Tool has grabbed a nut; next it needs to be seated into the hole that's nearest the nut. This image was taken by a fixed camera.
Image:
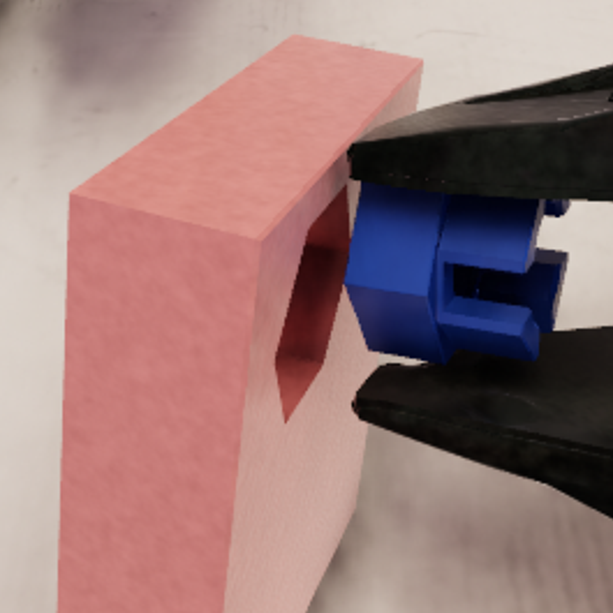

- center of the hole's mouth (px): (316, 302)
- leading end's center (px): (386, 239)
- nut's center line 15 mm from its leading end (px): (485, 253)
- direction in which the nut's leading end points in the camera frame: [-0.90, -0.12, 0.43]
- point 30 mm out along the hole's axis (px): (525, 357)
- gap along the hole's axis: 6.3 mm

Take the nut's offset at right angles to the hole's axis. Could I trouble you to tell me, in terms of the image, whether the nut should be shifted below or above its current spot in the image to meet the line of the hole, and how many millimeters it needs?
Below, 11.4 mm

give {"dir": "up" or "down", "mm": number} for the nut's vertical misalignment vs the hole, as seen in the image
{"dir": "up", "mm": 11.4}

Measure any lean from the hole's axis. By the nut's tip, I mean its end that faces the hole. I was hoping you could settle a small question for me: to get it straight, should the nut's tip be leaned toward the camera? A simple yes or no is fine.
Yes

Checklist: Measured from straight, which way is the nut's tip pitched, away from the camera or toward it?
The tip is pitched 9° away from the camera.

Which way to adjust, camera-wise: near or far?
Near.

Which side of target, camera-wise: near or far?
Far.
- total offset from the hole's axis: 13.6 mm
